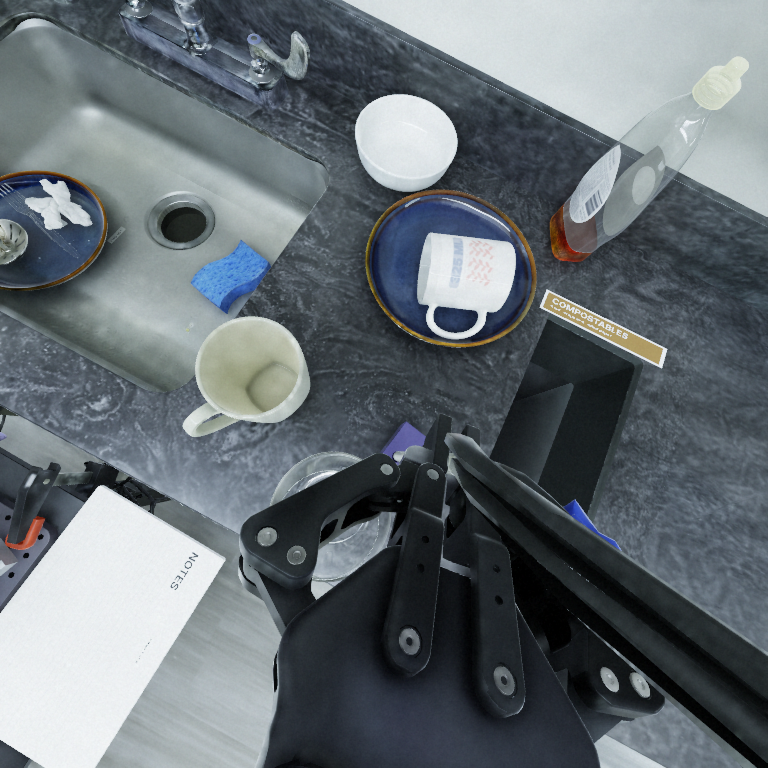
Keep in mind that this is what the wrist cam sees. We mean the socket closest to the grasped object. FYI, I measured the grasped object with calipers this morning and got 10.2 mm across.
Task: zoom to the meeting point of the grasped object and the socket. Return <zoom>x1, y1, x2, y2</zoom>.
<zoom>360, 400, 460, 500</zoom>
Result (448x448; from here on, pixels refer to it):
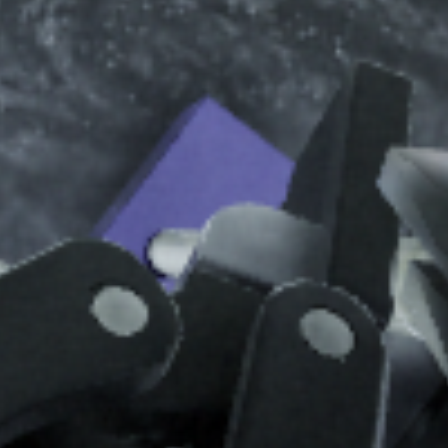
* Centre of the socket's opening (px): [169, 255]
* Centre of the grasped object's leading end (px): [171, 252]
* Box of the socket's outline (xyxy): [144, 229, 194, 281]
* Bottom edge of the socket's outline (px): [169, 281]
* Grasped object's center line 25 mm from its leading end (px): [185, 254]
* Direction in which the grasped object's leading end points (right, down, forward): [-0.08, 0.20, 0.98]
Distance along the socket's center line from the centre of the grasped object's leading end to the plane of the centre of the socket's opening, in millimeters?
Can't tell exactly when looking along the axis: about 0 to 14 mm. A side view would settle it.
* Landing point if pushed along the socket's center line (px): [167, 252]
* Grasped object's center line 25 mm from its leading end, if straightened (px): [187, 252]
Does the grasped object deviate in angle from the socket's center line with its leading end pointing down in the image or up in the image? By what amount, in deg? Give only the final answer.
Up, 1°
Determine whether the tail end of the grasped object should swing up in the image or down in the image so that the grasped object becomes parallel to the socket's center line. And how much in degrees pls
Up, 1°
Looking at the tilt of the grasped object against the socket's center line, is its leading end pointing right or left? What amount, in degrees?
Right, 1°
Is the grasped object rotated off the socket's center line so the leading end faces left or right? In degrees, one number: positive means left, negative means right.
-1
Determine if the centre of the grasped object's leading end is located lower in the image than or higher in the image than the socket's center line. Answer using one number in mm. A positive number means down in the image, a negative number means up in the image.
-1
